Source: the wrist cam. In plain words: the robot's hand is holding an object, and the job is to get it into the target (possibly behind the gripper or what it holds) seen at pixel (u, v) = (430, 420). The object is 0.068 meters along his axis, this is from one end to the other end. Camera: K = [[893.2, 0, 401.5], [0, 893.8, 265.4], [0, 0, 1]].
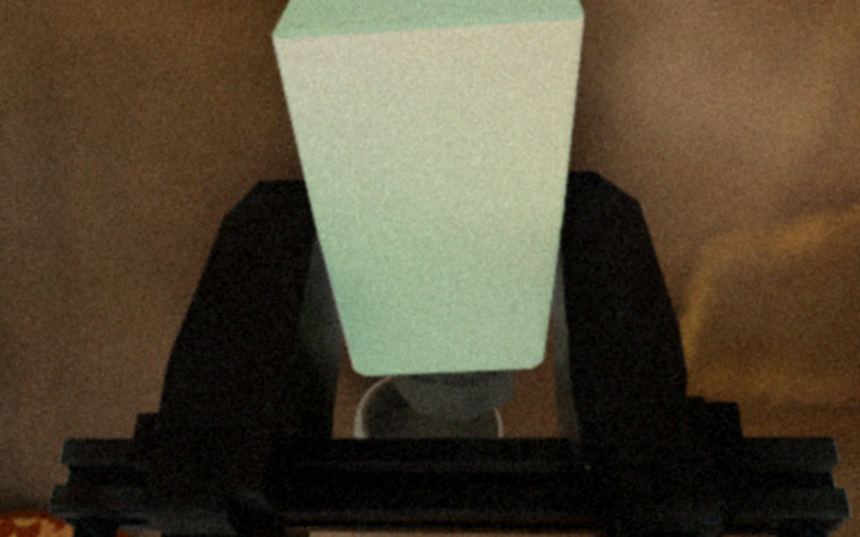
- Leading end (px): [457, 374]
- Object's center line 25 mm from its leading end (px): [450, 254]
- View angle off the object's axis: 48°
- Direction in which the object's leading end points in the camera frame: [0.07, 0.82, 0.56]
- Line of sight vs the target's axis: 42°
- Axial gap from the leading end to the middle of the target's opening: 0.016 m
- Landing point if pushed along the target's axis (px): [447, 435]

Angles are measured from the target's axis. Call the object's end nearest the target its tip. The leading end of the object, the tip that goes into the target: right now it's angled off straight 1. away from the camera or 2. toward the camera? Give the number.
2

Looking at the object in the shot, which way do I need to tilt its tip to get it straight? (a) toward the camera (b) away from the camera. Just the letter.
b

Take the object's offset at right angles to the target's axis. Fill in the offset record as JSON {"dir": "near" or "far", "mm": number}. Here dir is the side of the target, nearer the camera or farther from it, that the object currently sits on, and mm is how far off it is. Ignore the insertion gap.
{"dir": "near", "mm": 3}
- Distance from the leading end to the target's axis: 0.005 m
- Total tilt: 10°
